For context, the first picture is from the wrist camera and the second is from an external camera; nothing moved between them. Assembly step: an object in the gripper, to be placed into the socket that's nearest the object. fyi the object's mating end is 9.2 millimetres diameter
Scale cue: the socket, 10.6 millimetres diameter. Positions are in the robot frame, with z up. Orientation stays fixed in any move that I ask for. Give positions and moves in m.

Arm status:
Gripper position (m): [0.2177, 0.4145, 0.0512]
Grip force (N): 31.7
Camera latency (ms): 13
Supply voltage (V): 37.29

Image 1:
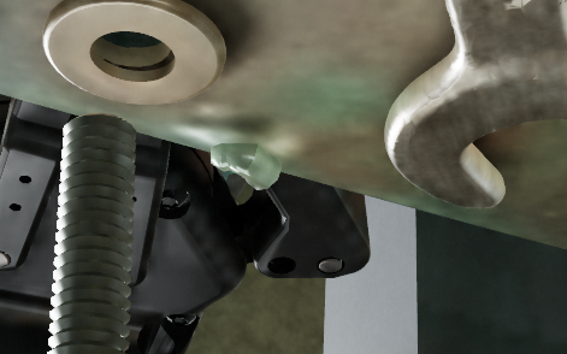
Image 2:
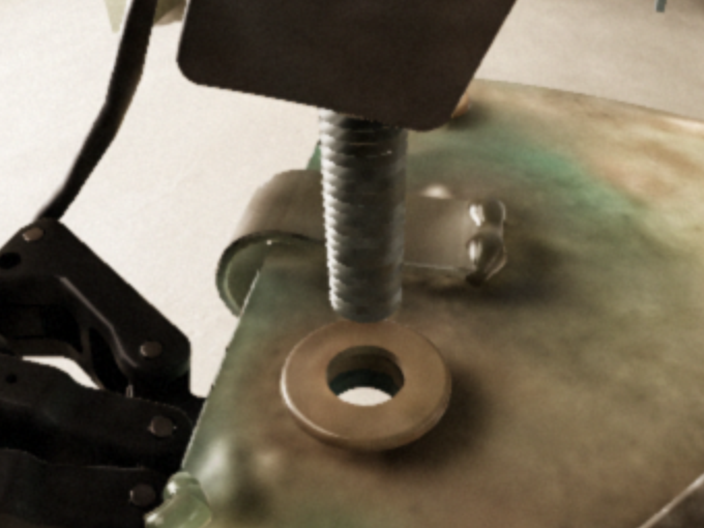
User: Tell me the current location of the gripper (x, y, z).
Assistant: [0.2177, 0.4145, 0.0512]
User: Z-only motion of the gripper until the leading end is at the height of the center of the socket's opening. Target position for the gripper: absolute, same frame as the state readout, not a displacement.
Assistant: [0.2177, 0.4145, 0.0398]
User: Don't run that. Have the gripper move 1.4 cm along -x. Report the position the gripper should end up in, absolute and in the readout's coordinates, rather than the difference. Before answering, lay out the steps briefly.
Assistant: Now at [0.2177, 0.4145, 0.0512]
Move by [-0.0140, 0.0000, 0.0000]
x: 0.2177 - 0.0140 = 0.2037
y: 0.4145 + 0.0000 = 0.4145
z: 0.0512 + 0.0000 = 0.0512
Final answer: [0.2037, 0.4145, 0.0512]
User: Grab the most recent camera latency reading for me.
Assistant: 13 ms
